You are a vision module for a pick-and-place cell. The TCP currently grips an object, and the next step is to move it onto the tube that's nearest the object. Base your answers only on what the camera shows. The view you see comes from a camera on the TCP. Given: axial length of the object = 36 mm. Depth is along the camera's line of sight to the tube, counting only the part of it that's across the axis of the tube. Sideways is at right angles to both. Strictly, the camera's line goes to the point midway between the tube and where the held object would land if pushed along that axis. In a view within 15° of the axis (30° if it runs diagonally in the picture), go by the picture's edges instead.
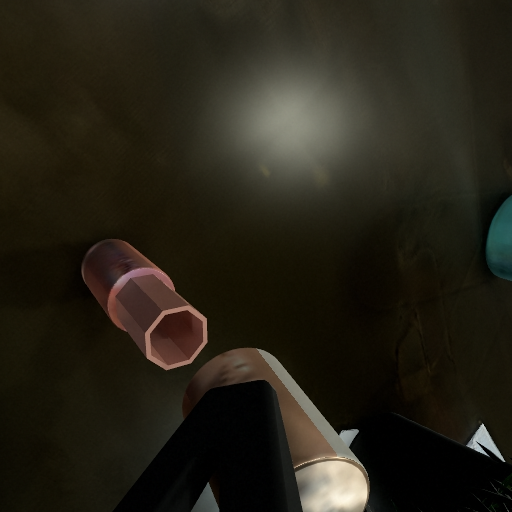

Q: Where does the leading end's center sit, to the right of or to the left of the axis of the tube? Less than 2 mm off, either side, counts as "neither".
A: neither
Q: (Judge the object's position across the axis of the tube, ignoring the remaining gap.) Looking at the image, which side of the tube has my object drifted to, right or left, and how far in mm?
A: Right, 0.7 mm
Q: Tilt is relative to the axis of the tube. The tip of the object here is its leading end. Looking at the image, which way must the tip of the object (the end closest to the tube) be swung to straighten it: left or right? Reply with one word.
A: left
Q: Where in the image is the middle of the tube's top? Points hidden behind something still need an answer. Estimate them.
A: (177, 337)
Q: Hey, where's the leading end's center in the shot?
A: (234, 394)
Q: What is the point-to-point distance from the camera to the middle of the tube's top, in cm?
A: 14.1 cm
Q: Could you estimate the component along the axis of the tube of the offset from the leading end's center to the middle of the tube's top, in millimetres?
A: 34.4
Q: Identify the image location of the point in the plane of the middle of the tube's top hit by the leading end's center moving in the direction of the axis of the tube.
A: (179, 336)
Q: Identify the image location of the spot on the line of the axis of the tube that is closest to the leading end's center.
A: (232, 396)
